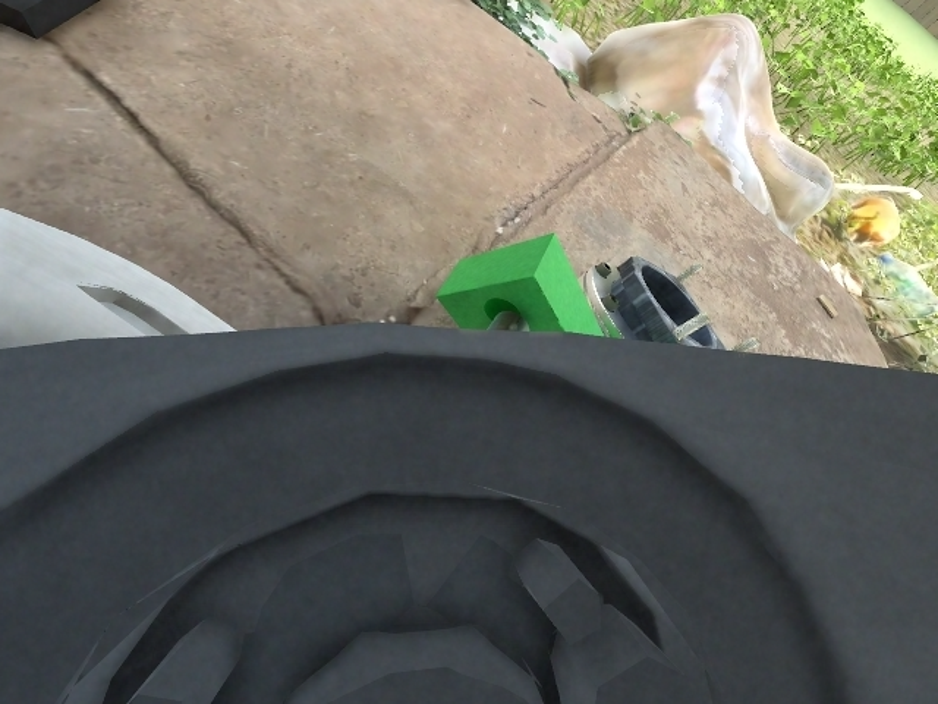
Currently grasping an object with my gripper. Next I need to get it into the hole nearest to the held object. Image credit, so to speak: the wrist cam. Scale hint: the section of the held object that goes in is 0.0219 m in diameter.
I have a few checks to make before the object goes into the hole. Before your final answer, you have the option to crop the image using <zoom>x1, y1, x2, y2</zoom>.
<zoom>450, 250, 600, 400</zoom>
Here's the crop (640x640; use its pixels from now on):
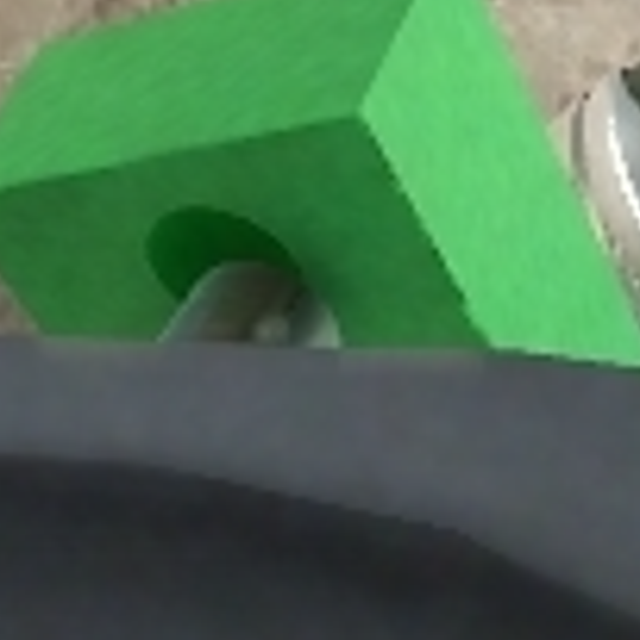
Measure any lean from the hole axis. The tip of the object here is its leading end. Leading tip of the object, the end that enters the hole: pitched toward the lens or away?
Away
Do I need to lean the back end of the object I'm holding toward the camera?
No.
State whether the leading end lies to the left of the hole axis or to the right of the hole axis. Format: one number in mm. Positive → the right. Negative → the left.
+8
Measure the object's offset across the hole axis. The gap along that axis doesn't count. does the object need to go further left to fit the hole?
yes
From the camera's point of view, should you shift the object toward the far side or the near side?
The near side
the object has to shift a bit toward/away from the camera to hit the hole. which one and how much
toward, 3 mm
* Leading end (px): (266, 325)
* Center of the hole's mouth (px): (224, 270)
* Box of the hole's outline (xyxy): [145, 206, 305, 330]
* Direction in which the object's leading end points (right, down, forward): [0.44, -0.65, 0.62]
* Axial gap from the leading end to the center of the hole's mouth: 3 mm
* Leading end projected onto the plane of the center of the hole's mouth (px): (274, 309)
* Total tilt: 9°
